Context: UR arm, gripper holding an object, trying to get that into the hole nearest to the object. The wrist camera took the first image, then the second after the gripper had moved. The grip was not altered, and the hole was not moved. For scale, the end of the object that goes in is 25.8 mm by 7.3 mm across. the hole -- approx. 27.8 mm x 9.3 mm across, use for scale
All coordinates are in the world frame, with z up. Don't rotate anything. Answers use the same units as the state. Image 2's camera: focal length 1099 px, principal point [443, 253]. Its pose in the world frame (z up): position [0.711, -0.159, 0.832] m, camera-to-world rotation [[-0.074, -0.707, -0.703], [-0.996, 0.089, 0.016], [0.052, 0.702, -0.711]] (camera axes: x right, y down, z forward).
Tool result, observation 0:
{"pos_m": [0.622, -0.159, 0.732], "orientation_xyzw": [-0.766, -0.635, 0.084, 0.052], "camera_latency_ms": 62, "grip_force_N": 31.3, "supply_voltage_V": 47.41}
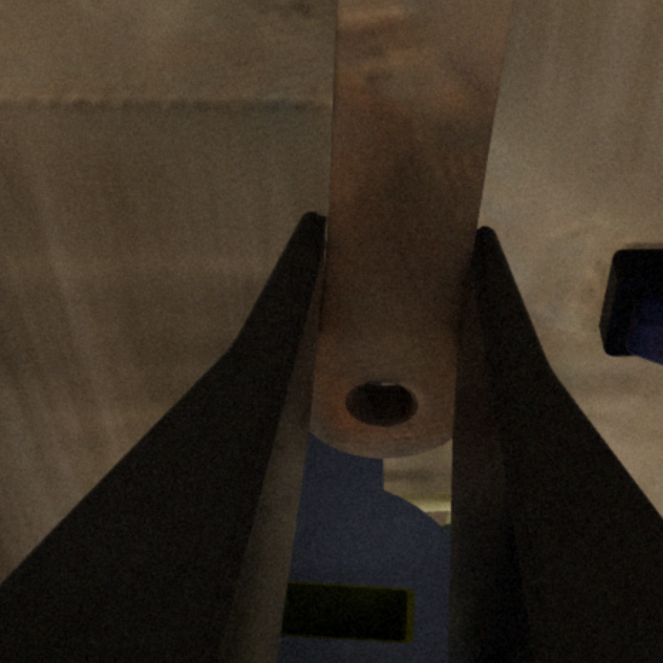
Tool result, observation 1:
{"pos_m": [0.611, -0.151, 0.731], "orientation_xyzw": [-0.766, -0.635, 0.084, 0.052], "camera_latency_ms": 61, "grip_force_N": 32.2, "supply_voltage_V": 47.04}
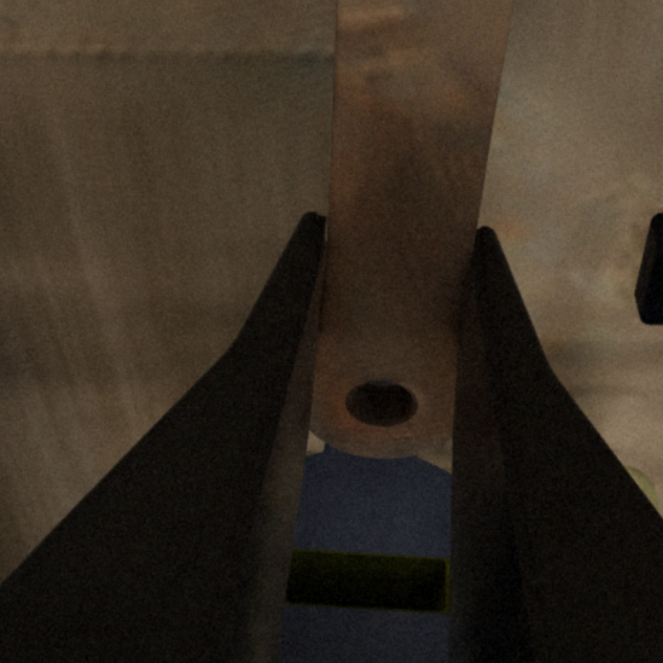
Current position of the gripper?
[0.611, -0.151, 0.731]

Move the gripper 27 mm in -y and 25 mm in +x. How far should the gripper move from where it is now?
[0.025, -0.027, 0.000]
